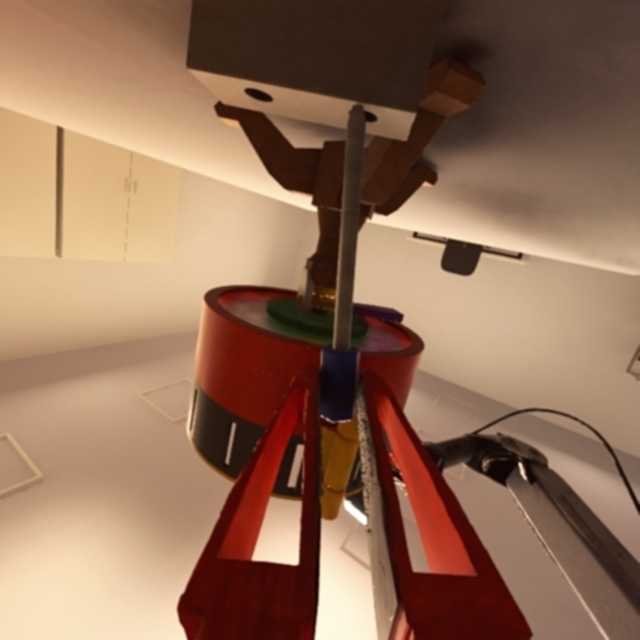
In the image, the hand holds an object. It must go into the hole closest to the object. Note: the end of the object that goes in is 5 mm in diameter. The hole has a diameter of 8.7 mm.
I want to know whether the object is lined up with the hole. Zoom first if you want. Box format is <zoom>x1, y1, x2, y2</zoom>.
<zoom>250, 50, 430, 230</zoom>
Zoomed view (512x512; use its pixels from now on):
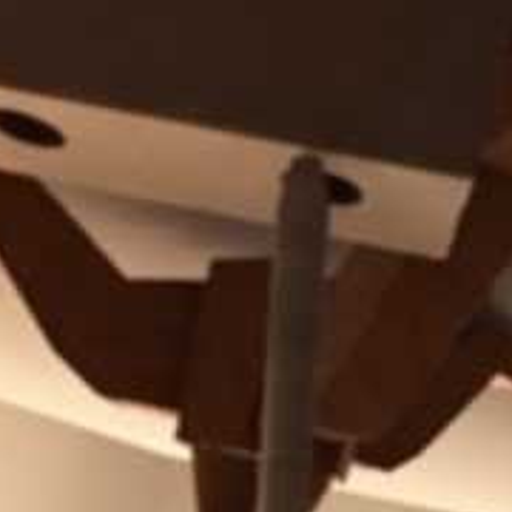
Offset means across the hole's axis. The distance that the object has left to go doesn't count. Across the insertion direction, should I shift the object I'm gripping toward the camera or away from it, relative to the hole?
I should shift it away from the camera.
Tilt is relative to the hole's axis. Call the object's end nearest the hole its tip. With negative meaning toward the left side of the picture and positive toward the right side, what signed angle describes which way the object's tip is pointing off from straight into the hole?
-9.9°
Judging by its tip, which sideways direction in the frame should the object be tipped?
Right
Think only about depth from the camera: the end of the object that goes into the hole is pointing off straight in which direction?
Away from the camera
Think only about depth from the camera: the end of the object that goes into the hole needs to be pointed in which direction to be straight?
Toward the camera
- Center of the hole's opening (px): (321, 188)
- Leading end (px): (306, 161)
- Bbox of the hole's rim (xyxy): [279, 168, 363, 206]
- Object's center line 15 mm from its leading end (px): (294, 337)
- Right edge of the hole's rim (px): (363, 198)
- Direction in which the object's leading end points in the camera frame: [0.05, -0.98, -0.21]
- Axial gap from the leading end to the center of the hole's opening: 1.2 mm
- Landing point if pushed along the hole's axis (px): (309, 147)
